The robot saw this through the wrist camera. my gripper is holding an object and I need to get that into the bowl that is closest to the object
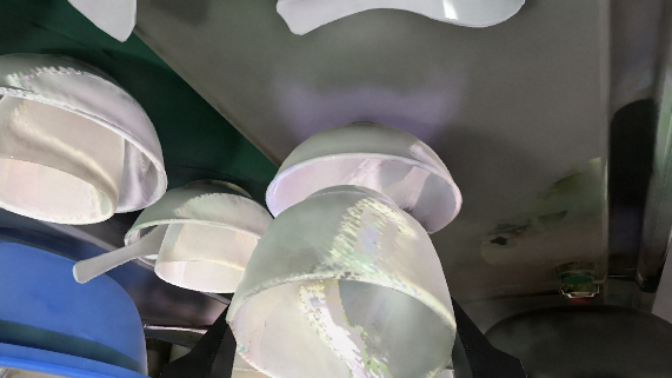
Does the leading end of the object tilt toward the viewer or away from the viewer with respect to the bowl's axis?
Away

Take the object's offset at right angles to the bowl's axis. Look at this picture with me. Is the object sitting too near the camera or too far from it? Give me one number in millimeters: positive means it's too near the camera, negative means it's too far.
+34.3 mm

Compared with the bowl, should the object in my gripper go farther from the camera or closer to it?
It should go farther from the camera.

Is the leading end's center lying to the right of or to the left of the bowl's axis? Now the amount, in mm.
Left, 5.1 mm

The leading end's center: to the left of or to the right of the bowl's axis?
Left
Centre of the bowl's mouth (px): (362, 208)
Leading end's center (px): (349, 225)
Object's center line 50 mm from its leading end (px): (339, 345)
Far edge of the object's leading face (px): (348, 260)
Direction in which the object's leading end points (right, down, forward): [0.08, -0.71, 0.70]
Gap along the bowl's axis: 24.5 mm
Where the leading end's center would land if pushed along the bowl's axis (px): (351, 168)
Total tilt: 18°
